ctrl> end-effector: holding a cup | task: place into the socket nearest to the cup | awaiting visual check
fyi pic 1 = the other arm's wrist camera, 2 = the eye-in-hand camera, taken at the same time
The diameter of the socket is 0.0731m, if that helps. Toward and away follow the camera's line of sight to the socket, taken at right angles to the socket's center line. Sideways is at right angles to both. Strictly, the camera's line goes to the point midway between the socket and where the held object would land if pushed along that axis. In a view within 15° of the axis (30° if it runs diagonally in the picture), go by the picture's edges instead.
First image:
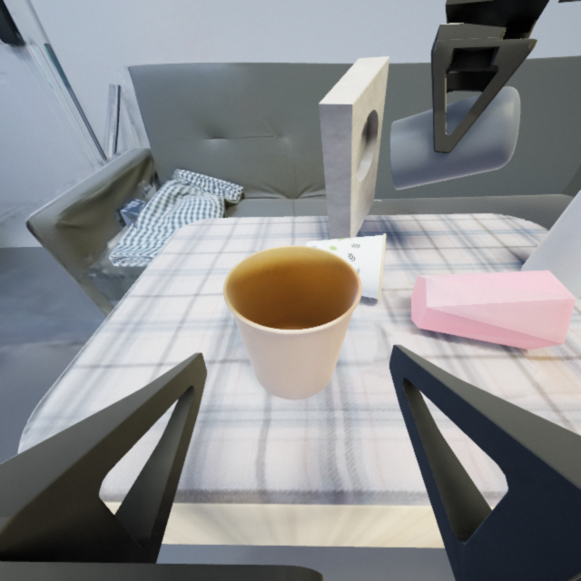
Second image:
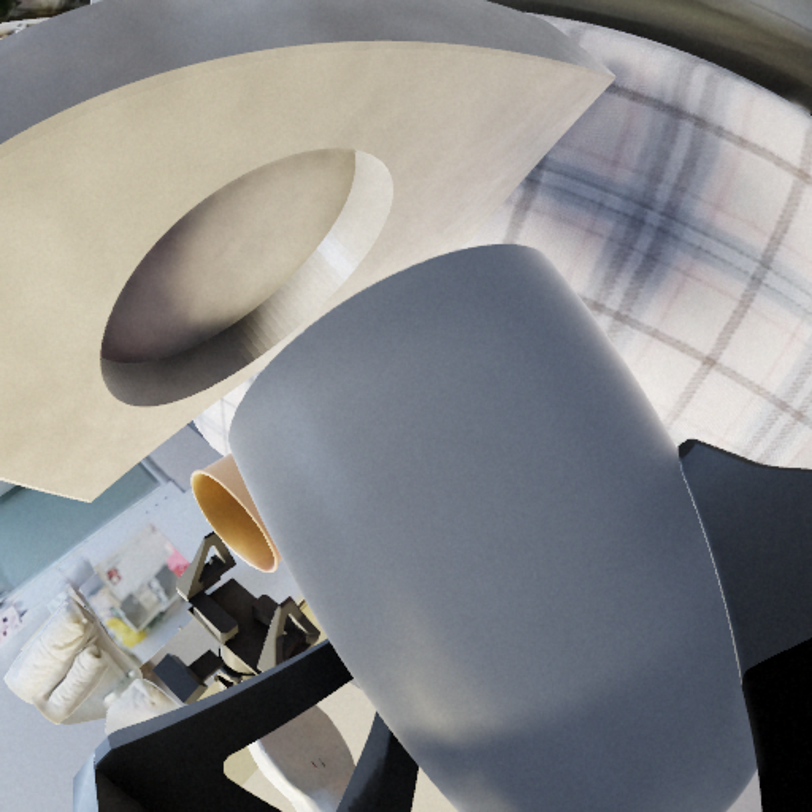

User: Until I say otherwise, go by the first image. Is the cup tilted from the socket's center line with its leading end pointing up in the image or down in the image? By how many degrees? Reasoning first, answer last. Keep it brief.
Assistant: Leading end at [395, 157]
50 mm back along its center line: [446, 144]
If it were straight, that would be at [443, 161]
The difference has a component of 18.3 px up in the image
At about 1.12 px/mm, that's 18.3 / 1.12 = 16.3 mm
Its back end leans asin(16.3 / 50) = 19° that way, so its leading end points down in the image
Final answer: Down, 19°
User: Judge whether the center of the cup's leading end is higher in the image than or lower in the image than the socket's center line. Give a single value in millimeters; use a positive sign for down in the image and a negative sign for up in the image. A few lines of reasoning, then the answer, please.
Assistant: Leading end at [395, 157], socket at [367, 147]
Gap along the axis ≈ 33.1 mm
Pushed straight in, it lands at [368, 154]
Its miss has a component of 6.8 px down in the image
Scale that way ≈ 0.97 px/mm
Offset = 6.8 / 0.97 = 7.0 mm
Final answer: 7.0
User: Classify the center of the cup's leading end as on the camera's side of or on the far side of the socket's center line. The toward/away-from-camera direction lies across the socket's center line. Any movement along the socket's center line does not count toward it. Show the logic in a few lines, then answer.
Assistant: The first image: leading end at [395, 157], socket at [367, 147]
The second image: leading end at [403, 377], socket at [259, 294]
Let g be the gap along the axis, d the offset away from the first image's camera, and s the offset downward in the first image
s ≈ 7.0 mm
In the first image it looks 34.4 mm out along the axis: 0.96 g + 0.26 d = 34.4
In the second image it looks 11.7 mm across the axis (right is positive): 0.8 d + 0.6 s = 11.7
Solving: g = 33.3 mm, d = 9.4 mm
Final answer: Far side
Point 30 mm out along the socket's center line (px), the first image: [393, 150]
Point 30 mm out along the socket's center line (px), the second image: [348, 403]
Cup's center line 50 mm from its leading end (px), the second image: [534, 596]
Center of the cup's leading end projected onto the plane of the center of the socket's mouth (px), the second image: [303, 259]
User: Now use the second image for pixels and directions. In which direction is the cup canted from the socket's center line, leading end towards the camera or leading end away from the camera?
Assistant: Away
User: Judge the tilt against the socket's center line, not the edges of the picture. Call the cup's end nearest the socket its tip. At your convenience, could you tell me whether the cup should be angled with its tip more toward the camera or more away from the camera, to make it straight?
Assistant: Toward
